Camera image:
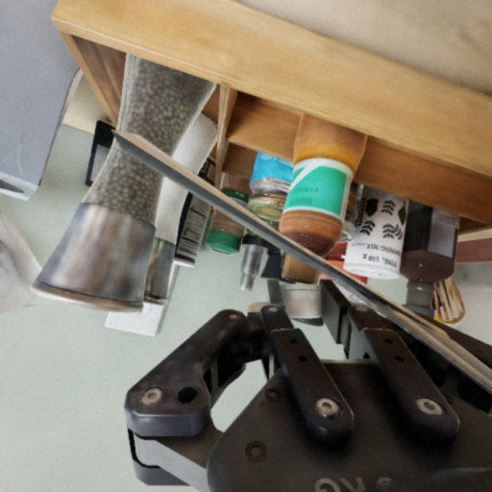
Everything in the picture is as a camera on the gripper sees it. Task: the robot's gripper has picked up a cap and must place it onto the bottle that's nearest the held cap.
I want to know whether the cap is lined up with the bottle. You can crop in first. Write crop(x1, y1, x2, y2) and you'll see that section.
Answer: crop(250, 250, 350, 350)
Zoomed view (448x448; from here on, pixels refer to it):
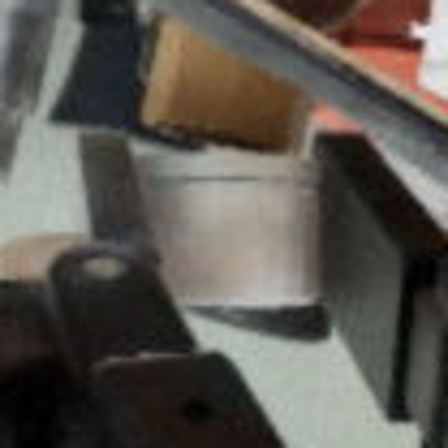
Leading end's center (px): (211, 160)
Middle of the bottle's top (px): (220, 139)
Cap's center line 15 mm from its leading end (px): (215, 269)
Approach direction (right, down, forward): [0.24, -0.95, 0.18]
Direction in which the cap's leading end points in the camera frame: [0.01, -0.97, 0.22]
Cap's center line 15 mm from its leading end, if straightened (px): (189, 265)
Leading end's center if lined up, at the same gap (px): (213, 168)
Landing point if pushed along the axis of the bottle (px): (218, 129)
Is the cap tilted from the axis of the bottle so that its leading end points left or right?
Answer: Left
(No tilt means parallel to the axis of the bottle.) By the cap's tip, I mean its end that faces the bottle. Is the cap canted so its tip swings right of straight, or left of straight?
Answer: Left
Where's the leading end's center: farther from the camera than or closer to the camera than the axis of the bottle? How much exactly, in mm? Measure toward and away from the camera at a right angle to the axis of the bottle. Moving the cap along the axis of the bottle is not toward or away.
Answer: Unclear from this view: probably between 21 mm closer and 5 mm farther. I'd look again from closer, or from another side.
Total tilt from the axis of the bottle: 13°
